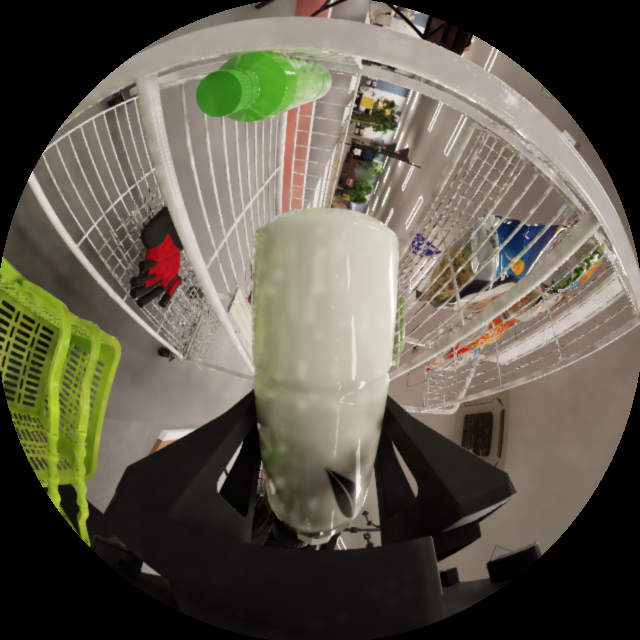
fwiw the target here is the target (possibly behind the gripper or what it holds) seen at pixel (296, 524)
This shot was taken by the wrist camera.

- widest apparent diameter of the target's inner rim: 40 px
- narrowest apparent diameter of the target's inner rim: 30 px
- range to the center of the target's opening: 18.0 cm
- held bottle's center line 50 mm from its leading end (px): (316, 489)

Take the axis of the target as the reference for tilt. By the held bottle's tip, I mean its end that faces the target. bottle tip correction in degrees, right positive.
-12

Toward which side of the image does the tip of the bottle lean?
Right
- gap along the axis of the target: 0.56 cm
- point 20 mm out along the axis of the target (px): (302, 511)
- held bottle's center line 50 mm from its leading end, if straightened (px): (337, 491)
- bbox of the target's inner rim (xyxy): [276, 509, 316, 540]
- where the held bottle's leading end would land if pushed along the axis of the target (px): (312, 533)
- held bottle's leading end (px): (314, 530)
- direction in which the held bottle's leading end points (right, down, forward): [-0.03, 0.99, 0.13]

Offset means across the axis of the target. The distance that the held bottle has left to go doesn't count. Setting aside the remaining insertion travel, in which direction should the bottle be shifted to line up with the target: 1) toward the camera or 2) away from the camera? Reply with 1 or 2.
2

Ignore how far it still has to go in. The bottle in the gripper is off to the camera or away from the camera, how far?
To the camera, 1.8 mm.
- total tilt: 13 deg
